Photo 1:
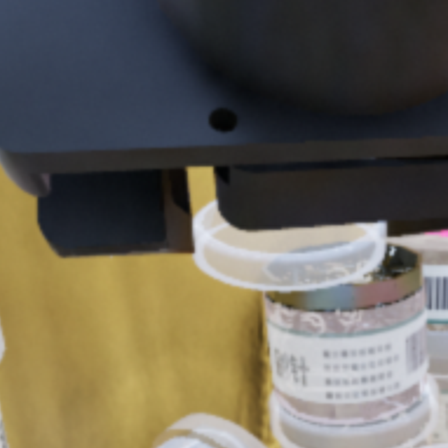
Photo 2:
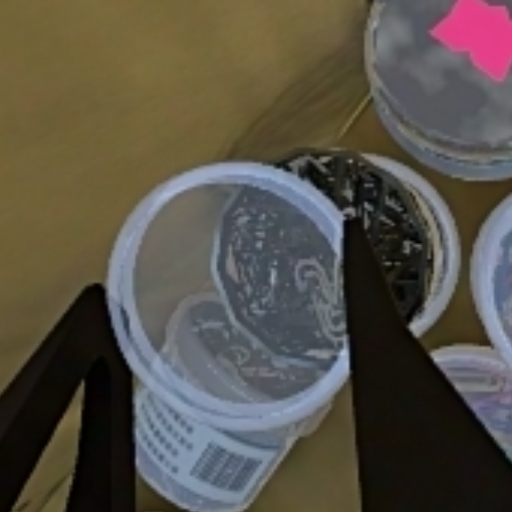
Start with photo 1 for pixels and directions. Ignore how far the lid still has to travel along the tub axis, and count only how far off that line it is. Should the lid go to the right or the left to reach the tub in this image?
The right
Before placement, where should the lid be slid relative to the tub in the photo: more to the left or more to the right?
It should be slid more to the right.
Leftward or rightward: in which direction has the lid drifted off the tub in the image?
Leftward
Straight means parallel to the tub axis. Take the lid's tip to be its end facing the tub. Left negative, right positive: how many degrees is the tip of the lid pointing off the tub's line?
-3°
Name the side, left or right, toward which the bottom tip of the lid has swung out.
left
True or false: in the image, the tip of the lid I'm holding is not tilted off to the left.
False
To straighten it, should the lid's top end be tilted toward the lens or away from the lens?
Away from the lens, 10 degrees.
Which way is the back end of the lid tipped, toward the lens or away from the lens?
Toward the lens
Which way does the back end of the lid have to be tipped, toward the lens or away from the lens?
Away from the lens
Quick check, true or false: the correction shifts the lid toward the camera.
False
